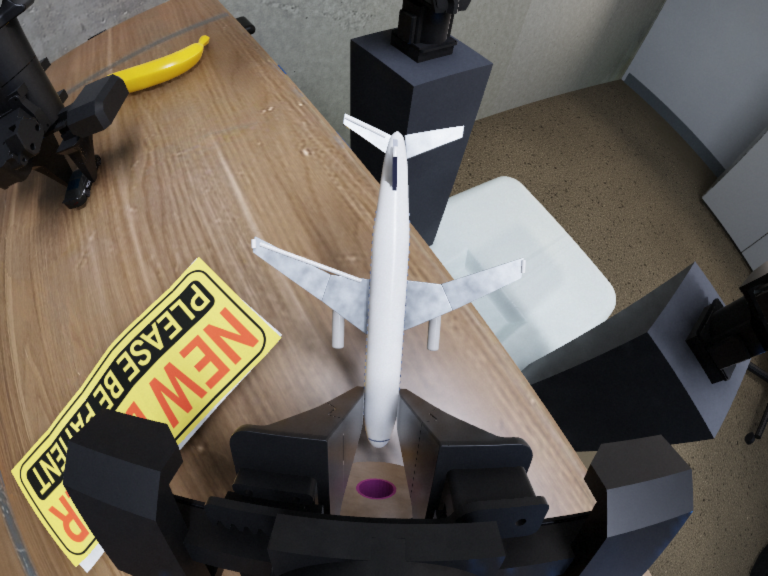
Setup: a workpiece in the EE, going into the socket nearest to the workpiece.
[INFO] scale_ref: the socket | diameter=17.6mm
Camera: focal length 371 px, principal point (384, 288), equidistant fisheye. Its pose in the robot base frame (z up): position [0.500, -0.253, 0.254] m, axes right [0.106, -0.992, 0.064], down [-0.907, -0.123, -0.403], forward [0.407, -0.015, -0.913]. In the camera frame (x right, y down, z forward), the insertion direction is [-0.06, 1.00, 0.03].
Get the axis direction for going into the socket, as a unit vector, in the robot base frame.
[-0.90, -0.07, -0.43]
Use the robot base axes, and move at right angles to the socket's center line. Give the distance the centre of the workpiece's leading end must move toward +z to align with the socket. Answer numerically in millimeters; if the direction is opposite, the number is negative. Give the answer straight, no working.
-2.5
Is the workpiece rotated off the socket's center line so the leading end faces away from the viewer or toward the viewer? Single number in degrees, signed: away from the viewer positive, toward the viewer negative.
3
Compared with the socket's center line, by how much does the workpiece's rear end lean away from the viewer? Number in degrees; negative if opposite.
-3
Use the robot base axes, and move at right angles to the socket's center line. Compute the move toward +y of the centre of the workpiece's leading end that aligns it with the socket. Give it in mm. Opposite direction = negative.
-0.4
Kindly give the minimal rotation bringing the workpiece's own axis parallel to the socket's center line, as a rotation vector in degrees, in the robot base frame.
[0, 3, -1]
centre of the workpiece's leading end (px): (378, 447)
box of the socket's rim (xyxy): [358, 479, 393, 497]
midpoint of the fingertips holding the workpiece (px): (383, 394)
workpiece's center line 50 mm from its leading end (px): (383, 346)
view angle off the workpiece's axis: 60 degrees
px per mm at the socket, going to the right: 2.0
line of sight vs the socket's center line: 57 degrees
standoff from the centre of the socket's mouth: 25.8 mm
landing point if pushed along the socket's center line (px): (375, 491)
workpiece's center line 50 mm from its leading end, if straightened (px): (384, 345)
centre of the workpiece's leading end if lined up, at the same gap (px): (378, 444)
